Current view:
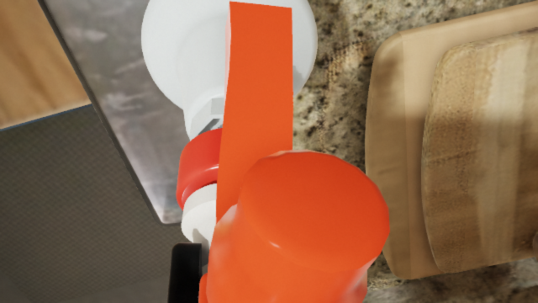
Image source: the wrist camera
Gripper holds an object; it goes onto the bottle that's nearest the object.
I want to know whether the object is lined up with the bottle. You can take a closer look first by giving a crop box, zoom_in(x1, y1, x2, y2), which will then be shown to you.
zoom_in(100, 3, 400, 303)
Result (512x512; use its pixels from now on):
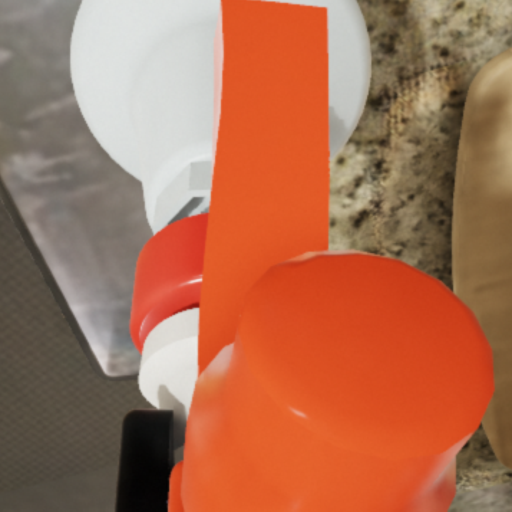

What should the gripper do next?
Tilt the object's back end 12 deg toward the camera, pivoting on its leading end. Move the object 2.8 mm toward the camera. Then guide it straight on.

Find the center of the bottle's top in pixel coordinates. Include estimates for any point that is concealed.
(223, 247)

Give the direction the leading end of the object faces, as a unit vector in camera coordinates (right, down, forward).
[-0.06, -0.73, 0.69]

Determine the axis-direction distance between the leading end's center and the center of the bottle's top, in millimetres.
5.2 mm

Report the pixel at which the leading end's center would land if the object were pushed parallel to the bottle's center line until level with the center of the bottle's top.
(225, 259)
